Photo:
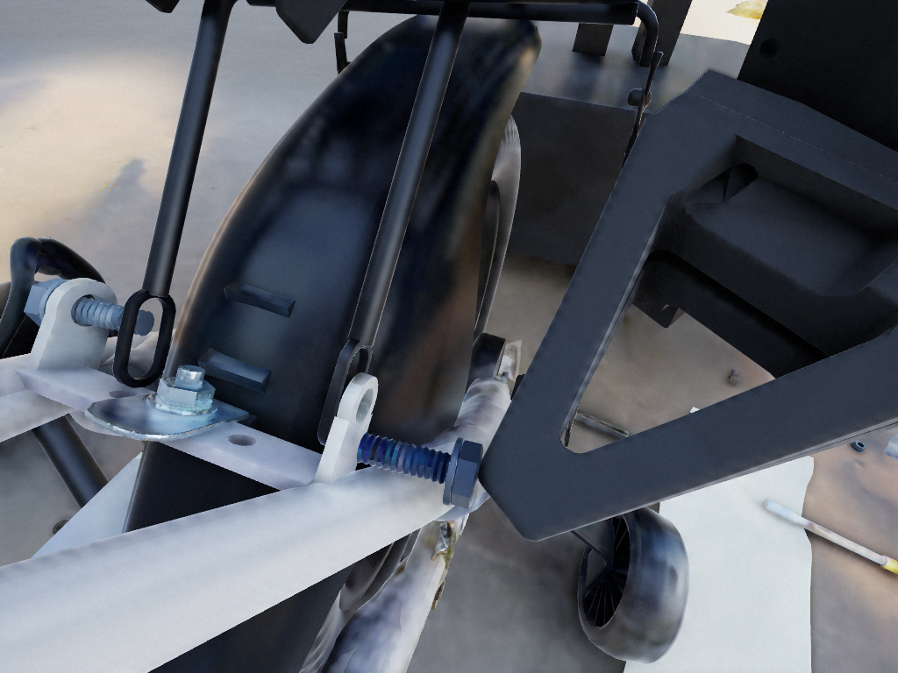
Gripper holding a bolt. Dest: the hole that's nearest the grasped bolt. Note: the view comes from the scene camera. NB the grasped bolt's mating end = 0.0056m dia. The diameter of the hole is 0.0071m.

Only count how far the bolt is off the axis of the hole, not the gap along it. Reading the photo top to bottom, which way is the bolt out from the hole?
Toward the bottom

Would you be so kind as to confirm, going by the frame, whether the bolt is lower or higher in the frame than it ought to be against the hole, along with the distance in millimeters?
Lower, 7.4 mm

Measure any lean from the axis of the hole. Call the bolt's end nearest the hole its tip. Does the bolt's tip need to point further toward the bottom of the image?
No

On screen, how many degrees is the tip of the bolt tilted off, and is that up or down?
4°, down
